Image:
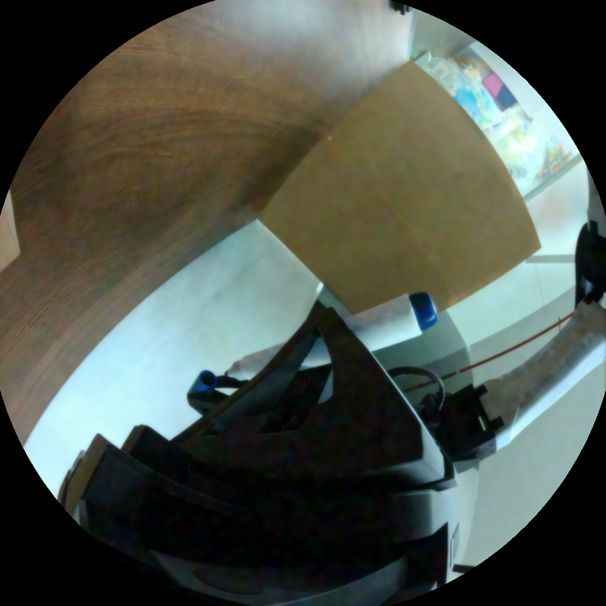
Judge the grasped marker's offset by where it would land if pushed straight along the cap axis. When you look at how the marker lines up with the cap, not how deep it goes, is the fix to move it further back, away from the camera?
Yes
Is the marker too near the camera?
Yes
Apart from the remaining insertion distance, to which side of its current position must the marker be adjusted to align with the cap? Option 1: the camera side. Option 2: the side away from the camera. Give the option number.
2
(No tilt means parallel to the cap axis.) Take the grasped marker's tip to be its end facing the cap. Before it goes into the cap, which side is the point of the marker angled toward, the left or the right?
It's angled toward the left.
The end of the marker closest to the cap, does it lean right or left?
It leans left.
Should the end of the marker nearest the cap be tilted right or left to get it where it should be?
right
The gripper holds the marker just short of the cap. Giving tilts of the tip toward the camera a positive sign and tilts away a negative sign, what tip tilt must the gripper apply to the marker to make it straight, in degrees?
+11°
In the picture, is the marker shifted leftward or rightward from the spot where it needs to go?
It's shifted rightward.
